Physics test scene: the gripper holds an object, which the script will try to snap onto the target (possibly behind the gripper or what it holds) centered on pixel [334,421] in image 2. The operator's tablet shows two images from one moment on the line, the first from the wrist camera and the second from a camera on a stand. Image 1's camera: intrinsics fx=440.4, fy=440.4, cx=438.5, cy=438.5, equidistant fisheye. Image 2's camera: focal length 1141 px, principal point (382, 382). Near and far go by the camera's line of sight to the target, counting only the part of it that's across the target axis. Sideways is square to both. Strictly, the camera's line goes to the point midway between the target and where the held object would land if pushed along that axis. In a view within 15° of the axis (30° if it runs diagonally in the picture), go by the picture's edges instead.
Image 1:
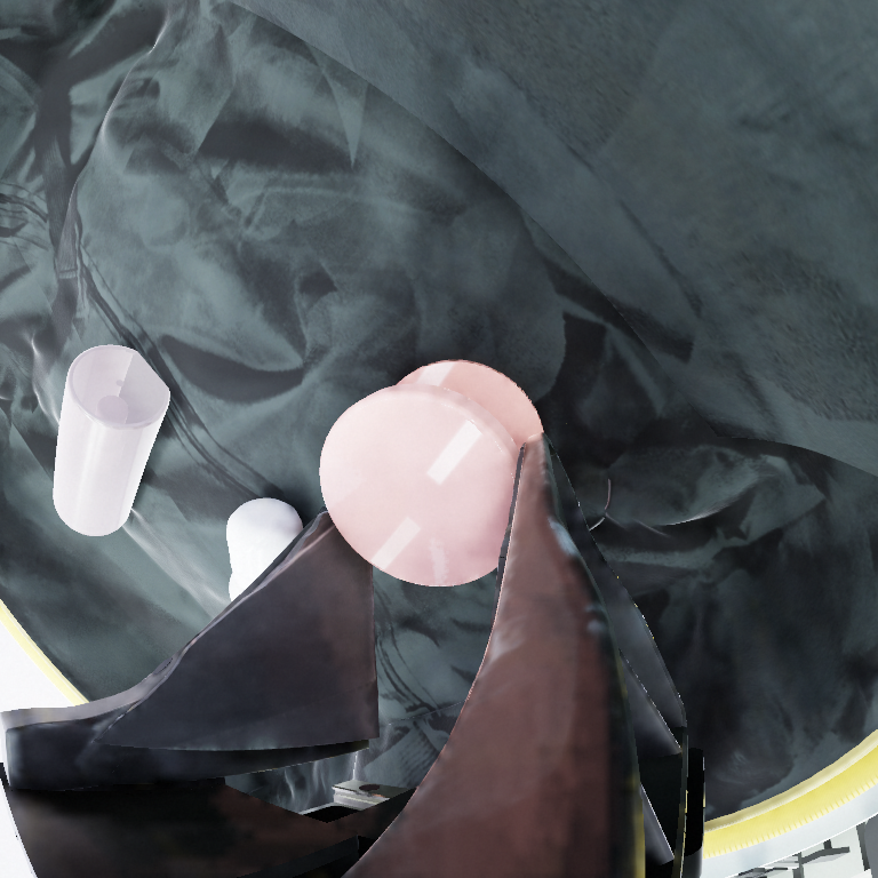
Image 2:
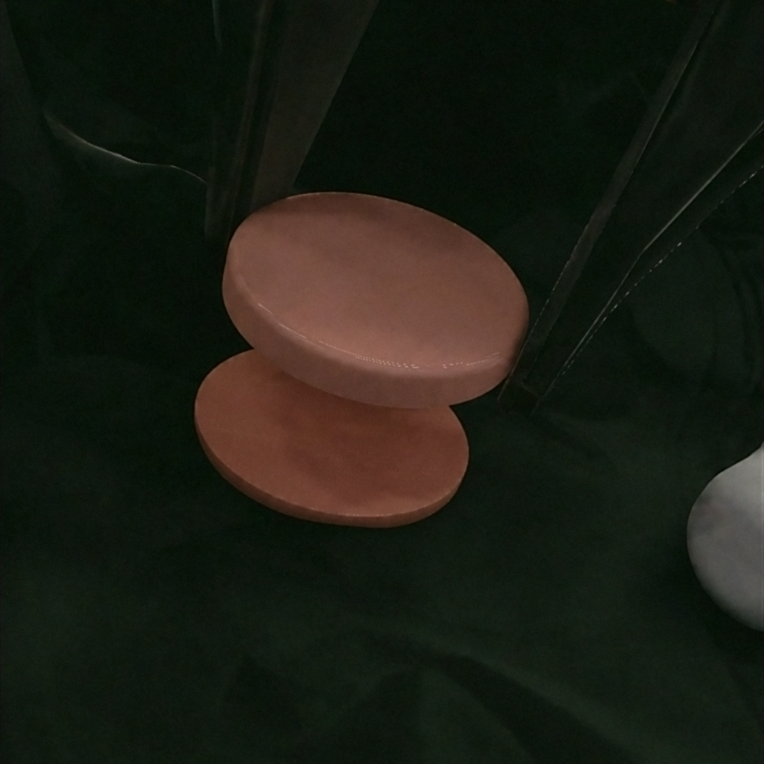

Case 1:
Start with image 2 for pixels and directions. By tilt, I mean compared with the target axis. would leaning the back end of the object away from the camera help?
yes

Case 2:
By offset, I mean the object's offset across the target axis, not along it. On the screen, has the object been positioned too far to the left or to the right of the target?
It has been positioned too far to the right.

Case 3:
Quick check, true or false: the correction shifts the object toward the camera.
False
